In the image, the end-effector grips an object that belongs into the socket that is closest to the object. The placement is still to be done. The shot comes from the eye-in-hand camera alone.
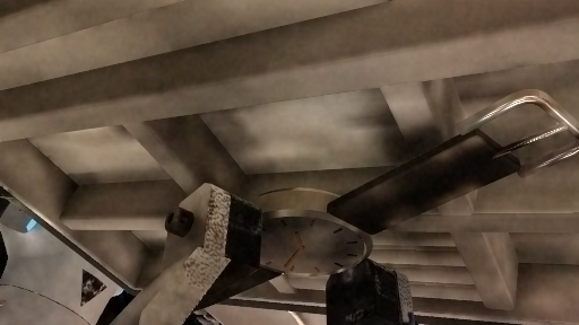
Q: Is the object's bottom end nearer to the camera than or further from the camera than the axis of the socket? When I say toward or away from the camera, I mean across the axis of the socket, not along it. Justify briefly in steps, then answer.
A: Leading end at [303, 220], socket at [286, 167]
Gap along the axis ≈ 10.6 mm
Pushed straight in, it lands at [314, 187]
Its miss has a component of 9.1 px further from the camera
Scale that way ≈ 2.08 px/mm
Offset = 9.1 / 2.08 = 4.4 mm
So: further

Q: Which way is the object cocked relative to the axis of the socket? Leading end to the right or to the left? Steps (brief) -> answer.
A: Leading end at [303, 220]
10 mm back along its center line: [301, 256]
If it were straight, that would be at [291, 254]
The difference has a component of 9.6 px to the right
At about 4.1 px/mm, that's 9.6 / 4.1 = 2.3 mm
Its rear end leans asin(2.3 / 10) = 13° that way, so its leading end points to the left
So: left

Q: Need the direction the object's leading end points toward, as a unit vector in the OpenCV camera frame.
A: [0.07, -0.81, 0.58]
